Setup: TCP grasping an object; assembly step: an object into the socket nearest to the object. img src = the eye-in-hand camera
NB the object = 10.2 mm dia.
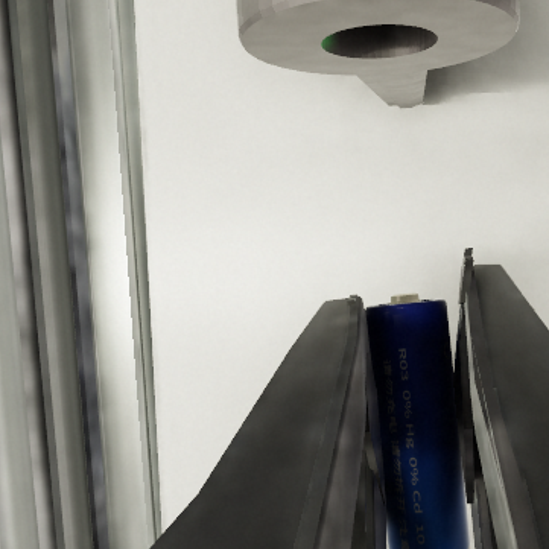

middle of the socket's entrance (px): (379, 43)
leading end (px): (404, 293)
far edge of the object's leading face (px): (404, 293)
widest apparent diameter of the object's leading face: 81 px
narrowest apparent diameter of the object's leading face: 1 px
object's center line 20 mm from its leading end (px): (420, 453)
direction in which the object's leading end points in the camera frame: [-0.10, -1.00, 0.00]
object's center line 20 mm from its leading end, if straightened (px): (411, 448)
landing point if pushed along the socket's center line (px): (392, 52)

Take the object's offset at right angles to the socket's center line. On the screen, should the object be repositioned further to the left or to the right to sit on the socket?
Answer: It should be repositioned further to the left.

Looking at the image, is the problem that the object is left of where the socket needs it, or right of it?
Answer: It's right of it.

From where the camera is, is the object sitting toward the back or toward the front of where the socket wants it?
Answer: back

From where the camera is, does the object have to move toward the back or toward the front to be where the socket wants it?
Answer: front

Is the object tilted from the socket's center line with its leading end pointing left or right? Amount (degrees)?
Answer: 3° left

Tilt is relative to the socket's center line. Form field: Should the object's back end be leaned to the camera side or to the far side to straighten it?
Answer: The back end should be leaned 6° to the far side.
